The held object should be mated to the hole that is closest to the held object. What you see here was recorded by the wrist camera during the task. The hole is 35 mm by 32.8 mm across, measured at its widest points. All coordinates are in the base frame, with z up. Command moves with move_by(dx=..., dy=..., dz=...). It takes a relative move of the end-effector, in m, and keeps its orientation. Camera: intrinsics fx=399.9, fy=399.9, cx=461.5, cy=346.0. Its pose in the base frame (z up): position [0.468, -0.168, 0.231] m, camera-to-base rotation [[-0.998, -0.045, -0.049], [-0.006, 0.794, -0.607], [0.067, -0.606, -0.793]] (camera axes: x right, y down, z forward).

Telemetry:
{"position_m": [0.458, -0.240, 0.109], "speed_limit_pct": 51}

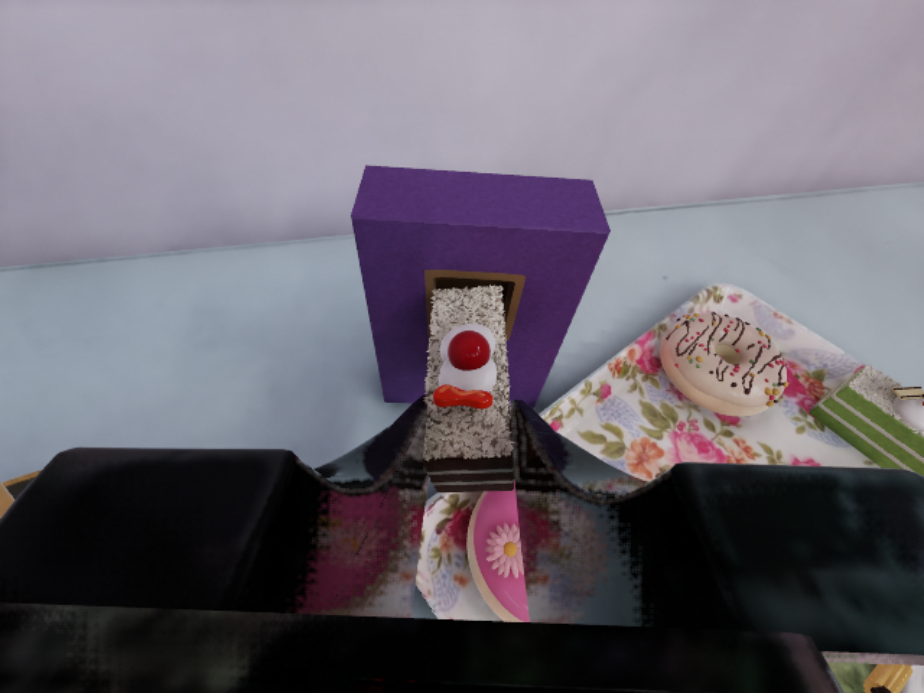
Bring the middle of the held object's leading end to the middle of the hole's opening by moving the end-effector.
move_by(dx=-0.001, dy=-0.001, dz=0.000)
